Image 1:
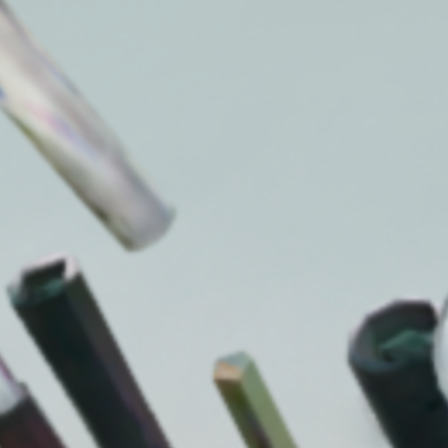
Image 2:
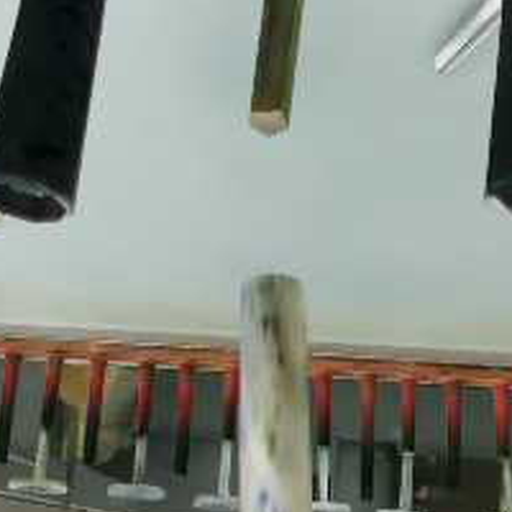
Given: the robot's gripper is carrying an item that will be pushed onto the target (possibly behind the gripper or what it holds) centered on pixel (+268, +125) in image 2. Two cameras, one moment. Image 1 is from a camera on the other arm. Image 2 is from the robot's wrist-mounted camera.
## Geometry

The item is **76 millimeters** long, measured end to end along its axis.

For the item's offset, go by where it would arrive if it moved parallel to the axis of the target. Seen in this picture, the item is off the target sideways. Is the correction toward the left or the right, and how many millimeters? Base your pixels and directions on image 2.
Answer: Toward the left, 3.5 mm

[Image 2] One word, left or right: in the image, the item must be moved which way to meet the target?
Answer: left

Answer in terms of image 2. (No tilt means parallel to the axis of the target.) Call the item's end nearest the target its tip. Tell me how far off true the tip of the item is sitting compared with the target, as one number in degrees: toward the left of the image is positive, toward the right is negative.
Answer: 5°

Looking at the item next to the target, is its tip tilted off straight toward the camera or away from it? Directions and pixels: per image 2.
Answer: Its tip is tilted off away from the camera.

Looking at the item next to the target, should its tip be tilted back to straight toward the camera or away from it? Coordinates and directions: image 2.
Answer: Its tip should be tilted back toward the camera.

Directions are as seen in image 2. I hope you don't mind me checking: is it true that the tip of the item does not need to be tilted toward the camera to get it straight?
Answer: No
